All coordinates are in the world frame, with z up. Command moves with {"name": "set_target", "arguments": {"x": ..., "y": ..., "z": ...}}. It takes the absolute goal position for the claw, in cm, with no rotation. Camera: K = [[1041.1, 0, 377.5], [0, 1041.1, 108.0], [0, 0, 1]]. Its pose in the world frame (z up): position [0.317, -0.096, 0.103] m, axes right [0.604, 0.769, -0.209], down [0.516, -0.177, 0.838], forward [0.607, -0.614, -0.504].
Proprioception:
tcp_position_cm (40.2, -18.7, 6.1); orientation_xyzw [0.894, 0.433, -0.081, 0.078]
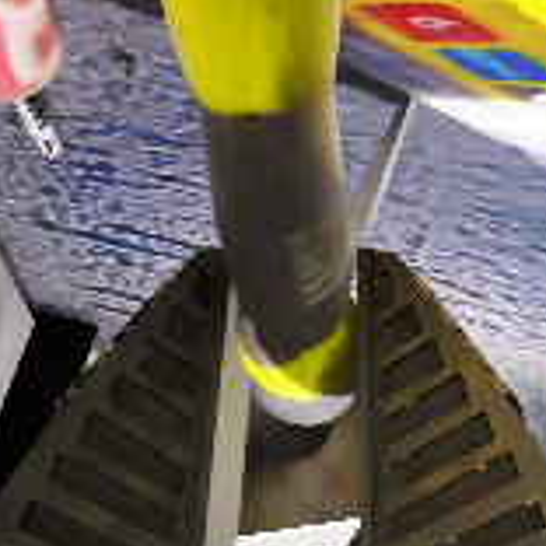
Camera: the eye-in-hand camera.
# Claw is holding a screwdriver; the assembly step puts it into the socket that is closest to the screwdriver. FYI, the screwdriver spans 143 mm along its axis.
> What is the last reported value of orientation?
[0.894, 0.433, -0.081, 0.078]

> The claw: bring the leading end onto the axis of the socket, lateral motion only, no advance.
{"name": "set_target", "arguments": {"x": 40.0, "y": -18.9, "z": 6.4}}
